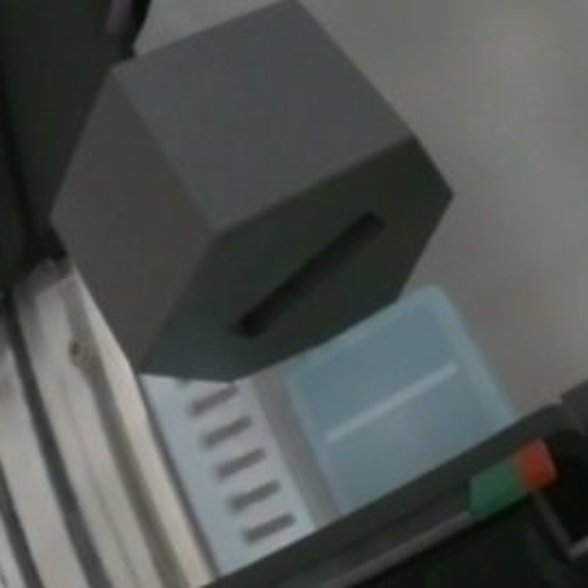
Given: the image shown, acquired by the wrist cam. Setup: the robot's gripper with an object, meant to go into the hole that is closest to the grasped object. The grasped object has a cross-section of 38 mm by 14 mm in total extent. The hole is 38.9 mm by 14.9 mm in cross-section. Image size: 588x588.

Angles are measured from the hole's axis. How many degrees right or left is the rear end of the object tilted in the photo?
11° left.
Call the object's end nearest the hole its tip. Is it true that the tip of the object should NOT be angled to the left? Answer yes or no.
no
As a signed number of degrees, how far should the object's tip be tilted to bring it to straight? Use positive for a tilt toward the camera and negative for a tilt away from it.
+10°
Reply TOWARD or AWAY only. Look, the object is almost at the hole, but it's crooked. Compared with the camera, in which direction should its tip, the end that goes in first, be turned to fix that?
TOWARD
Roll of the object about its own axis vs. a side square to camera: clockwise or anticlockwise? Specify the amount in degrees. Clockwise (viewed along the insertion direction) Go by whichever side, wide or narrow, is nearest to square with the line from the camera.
11° anticlockwise
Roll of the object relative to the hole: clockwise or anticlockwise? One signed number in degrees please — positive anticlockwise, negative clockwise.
-3
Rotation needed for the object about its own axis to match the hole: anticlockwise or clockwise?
anticlockwise
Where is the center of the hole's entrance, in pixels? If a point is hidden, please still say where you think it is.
(308, 278)
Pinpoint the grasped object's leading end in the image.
(364, 334)
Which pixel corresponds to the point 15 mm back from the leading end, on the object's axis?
(394, 397)
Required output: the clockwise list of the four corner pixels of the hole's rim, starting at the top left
(224, 332), (368, 210), (388, 227), (255, 339)
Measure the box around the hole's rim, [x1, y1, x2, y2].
[224, 210, 388, 339]
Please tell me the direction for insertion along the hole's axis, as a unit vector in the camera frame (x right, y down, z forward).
[-0.62, -0.73, 0.29]
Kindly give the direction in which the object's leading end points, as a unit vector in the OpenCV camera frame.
[-0.45, -0.76, 0.48]
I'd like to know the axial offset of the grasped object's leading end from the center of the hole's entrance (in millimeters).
17.0
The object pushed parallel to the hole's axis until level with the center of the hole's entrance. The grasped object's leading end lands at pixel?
(317, 271)
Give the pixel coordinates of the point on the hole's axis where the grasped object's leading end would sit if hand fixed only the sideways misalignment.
(354, 342)
